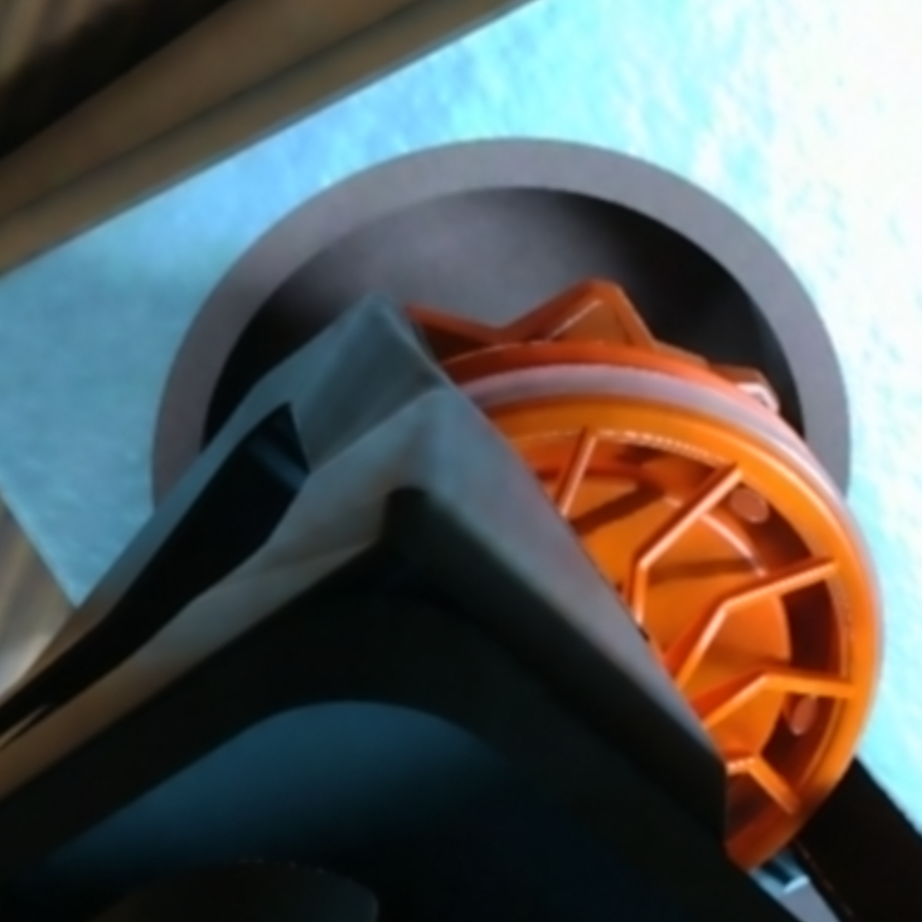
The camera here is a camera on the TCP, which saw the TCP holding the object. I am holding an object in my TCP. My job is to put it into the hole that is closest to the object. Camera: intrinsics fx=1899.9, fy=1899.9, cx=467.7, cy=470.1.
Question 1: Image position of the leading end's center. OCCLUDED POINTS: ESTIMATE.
(522, 544)

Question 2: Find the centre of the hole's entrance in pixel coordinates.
(505, 484)

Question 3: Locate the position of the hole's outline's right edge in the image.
(802, 410)

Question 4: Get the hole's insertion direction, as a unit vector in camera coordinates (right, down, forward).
[-0.08, -0.39, 0.92]

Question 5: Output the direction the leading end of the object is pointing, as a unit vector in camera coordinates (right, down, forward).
[-0.12, -0.45, 0.88]

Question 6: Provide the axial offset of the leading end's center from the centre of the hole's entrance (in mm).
7.2

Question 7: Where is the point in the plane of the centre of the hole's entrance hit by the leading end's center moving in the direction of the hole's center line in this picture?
(514, 510)

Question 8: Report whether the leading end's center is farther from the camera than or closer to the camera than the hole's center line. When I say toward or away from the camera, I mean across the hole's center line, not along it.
farther

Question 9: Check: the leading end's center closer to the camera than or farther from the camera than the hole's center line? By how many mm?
2.8 mm farther

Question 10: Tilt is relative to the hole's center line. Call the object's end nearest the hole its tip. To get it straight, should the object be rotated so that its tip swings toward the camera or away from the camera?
Away from the camera

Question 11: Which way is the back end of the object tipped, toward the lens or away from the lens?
Away from the lens
